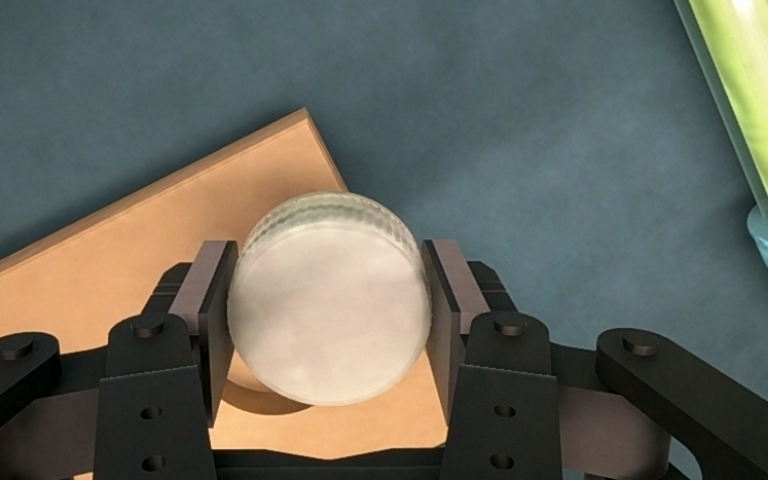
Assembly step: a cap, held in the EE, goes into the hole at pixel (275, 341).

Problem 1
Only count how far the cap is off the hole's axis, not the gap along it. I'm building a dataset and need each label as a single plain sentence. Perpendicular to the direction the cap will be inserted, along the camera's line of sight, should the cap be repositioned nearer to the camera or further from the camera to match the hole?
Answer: It should be repositioned further from the camera.

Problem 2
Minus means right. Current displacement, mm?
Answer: -14.0 mm

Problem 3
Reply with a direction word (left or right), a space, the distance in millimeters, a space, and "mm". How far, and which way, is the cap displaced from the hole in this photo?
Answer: right 14.0 mm

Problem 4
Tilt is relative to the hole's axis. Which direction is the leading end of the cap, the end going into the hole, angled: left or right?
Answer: right

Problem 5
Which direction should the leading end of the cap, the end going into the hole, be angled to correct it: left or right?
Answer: left

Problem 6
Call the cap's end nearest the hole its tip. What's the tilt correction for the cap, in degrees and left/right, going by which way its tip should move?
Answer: 5° left
